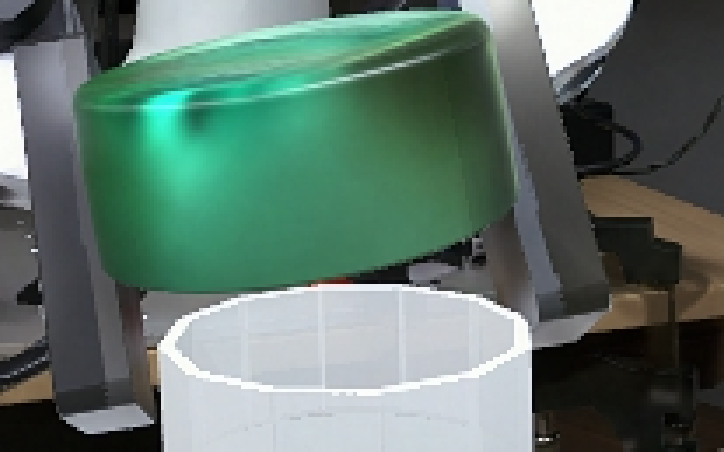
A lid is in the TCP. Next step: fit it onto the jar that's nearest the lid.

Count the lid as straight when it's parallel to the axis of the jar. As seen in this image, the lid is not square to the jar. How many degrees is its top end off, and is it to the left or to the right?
7.6 degrees, to the left
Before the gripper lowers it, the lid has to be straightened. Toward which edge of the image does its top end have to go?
Right
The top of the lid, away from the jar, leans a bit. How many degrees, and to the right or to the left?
7.6° to the left
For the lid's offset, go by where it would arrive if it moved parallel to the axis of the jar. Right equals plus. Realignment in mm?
3 mm
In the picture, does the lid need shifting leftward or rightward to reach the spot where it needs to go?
It needs shifting rightward.
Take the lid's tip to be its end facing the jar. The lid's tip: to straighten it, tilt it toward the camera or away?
Toward, by 1.8°.
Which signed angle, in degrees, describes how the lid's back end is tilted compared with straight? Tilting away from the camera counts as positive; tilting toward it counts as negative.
-1.8°
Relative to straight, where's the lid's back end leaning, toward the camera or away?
It's leaning toward the camera.
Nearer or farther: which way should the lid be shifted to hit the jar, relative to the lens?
Nearer
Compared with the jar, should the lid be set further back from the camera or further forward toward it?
Further forward
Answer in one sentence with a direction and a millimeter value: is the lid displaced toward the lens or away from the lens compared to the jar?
It is displaced 2 mm away from the lens.
